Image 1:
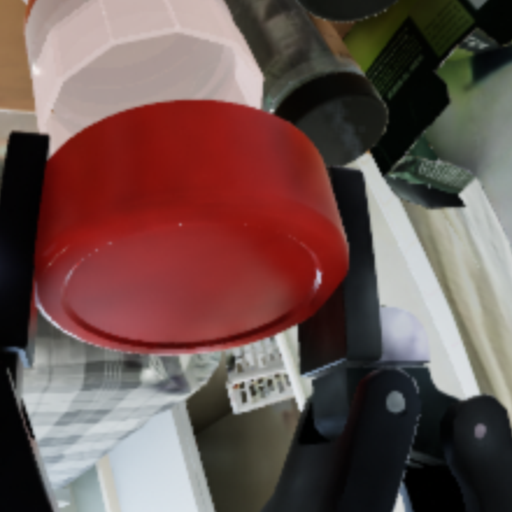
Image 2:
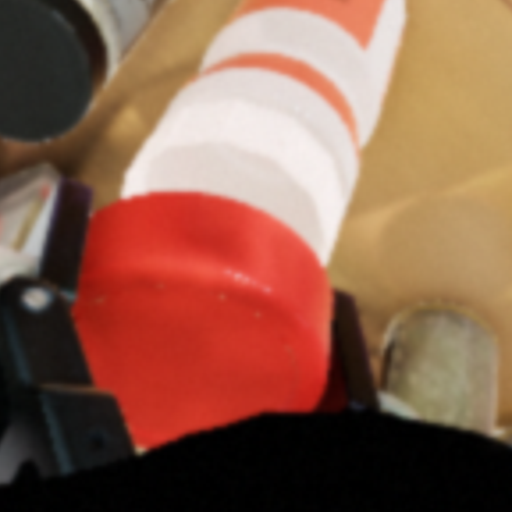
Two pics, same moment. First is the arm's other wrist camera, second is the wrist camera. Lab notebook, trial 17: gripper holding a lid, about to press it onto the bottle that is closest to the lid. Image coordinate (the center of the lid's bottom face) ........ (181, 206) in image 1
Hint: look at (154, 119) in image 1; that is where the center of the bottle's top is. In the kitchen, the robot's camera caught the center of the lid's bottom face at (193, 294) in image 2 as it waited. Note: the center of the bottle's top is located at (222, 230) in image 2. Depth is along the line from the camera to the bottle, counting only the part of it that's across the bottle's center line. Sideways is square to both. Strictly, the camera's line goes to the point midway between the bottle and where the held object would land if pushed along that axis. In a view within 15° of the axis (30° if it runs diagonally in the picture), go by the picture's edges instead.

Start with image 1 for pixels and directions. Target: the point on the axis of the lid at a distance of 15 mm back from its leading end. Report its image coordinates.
(189, 275)

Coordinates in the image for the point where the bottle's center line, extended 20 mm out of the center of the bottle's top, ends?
(178, 195)

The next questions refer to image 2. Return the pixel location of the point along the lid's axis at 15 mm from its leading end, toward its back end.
(182, 353)

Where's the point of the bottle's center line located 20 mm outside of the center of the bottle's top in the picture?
(197, 288)

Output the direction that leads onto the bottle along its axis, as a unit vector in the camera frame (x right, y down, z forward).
[0.22, -0.51, 0.83]

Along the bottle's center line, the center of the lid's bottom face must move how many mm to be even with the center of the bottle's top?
22.3 mm

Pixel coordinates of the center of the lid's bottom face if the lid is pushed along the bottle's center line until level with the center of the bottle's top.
(223, 229)

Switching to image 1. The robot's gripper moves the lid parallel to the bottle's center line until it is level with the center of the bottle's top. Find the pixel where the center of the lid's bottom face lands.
(155, 120)

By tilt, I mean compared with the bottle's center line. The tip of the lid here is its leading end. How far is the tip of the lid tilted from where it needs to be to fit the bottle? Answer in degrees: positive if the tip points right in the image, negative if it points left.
+9°

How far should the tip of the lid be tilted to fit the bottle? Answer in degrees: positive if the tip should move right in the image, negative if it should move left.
-9°

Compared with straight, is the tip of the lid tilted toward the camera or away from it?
The tip is tilted 5° away from the camera.

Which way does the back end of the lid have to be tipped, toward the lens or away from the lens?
Away from the lens

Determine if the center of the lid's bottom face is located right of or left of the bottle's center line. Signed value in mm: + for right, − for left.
0.0

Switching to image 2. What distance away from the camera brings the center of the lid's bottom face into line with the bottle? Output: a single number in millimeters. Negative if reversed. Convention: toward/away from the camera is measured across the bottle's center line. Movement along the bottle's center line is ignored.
0.3
